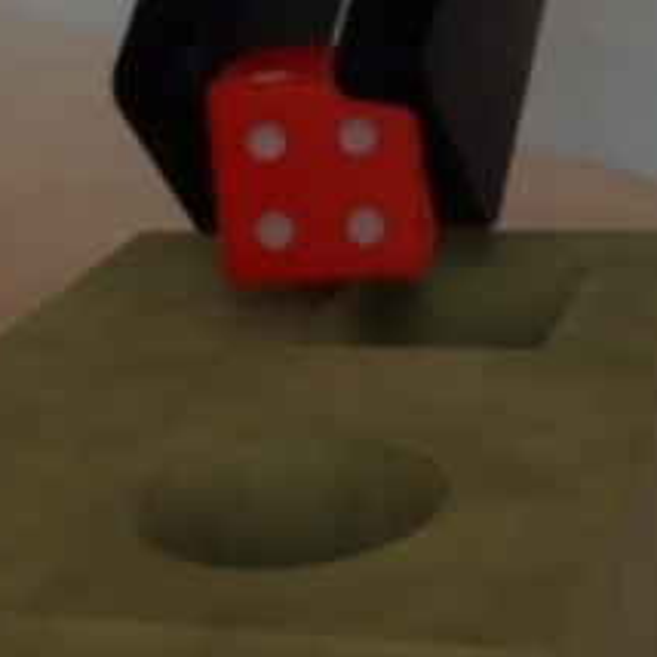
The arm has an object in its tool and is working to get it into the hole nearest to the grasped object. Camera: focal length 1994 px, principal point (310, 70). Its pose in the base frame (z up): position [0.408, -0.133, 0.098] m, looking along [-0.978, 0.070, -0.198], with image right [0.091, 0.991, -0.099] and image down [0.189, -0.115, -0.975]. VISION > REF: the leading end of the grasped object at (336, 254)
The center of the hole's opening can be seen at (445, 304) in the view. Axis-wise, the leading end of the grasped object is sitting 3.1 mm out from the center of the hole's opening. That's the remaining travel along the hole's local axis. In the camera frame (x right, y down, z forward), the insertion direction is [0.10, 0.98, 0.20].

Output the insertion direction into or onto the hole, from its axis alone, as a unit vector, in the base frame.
[0.00, 0.00, -1.00]

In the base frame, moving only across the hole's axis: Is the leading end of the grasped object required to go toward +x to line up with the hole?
Yes

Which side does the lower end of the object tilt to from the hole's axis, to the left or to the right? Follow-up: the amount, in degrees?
Left, 1°

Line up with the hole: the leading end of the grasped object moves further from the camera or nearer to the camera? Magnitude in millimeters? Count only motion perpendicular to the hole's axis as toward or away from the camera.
Nearer, 5 mm

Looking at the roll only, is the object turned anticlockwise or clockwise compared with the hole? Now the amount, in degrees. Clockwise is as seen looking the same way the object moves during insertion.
Anticlockwise, 12°

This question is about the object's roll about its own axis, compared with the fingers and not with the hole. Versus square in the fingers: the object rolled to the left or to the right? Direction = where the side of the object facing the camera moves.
Right

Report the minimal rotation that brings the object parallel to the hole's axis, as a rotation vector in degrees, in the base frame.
[1, 0, 0]

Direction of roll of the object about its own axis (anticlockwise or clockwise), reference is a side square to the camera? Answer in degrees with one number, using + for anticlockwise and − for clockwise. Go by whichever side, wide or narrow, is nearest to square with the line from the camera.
-8
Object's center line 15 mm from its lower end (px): (320, 68)
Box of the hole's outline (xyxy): [286, 265, 592, 350]
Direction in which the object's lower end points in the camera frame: [0.09, 0.98, 0.19]
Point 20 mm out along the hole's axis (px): (422, 48)
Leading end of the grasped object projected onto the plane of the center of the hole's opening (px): (340, 292)
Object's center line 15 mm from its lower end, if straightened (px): (318, 68)
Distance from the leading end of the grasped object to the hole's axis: 10 mm
